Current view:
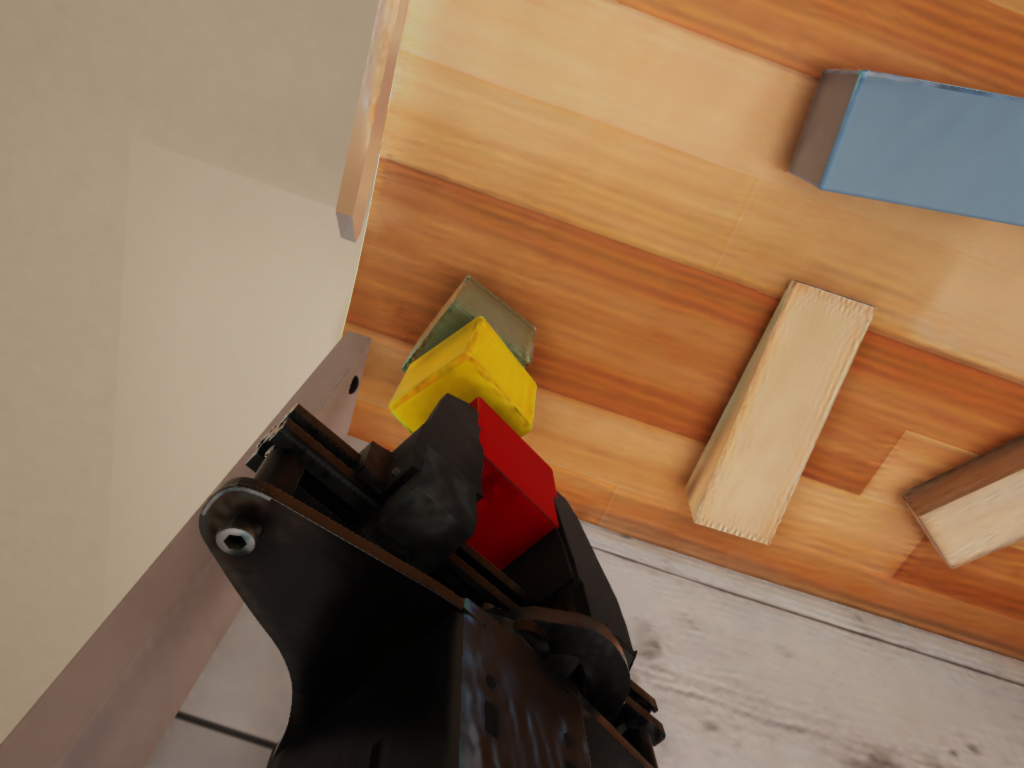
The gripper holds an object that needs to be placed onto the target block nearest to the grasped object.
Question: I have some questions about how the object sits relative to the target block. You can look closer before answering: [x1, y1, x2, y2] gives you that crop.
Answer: [360, 310, 640, 590]
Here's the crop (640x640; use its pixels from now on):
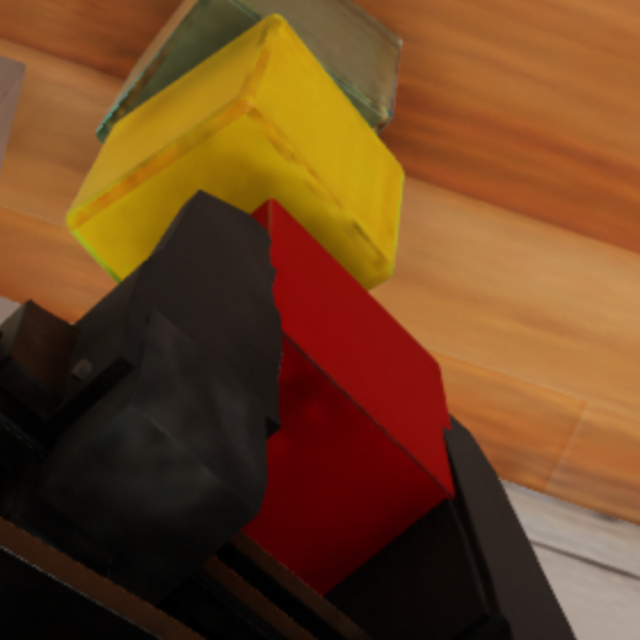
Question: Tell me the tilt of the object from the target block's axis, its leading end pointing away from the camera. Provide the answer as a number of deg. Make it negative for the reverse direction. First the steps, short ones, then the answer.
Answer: Leading end at [267, 352]
10 mm back along its center line: [266, 397]
If it were straight, that would be at [255, 402]
The difference has a component of 6.6 px nearer to the camera
At about 7.48 px/mm, that's 6.6 / 7.48 = 0.9 mm
Its rear end leans asin(0.9 / 10) = 5° that way, so its leading end points further from the camera
Answer: 5
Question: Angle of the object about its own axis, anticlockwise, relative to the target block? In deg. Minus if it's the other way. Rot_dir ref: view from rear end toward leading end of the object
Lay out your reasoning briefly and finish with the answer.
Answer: Across its leading end, its midline runs from [180, 422] to [357, 280]
Matched to the target block, that would run from [174, 416] to [363, 287]
So it's rolled about 5° anticlockwise
Answer: 5
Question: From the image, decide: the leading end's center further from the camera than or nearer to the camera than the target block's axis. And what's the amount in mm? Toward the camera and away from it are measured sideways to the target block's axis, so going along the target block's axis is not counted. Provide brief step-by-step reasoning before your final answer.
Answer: Leading end at [267, 352], target block at [227, 251]
Gap along the axis ≈ 7.5 mm
Pushed straight on, it lands at [275, 318]
Its miss has a component of 51.8 px further from the camera
Scale that way ≈ 7.16 px/mm
Offset = 51.8 / 7.16 = 7.2 mm
Answer: further, 7.2 mm
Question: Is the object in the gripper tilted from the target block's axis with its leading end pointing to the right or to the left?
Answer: left
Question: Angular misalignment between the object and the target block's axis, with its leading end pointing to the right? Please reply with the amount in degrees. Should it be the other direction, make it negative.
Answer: -5
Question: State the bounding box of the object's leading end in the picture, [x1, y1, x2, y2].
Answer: [91, 192, 440, 499]
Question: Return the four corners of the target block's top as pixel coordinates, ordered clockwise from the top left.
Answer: [56, 224], [246, 94], [398, 279], [209, 393]
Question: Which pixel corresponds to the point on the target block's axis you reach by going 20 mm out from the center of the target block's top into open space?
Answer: [198, 343]
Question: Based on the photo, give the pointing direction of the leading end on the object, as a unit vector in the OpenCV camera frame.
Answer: [-0.03, -0.38, 0.92]
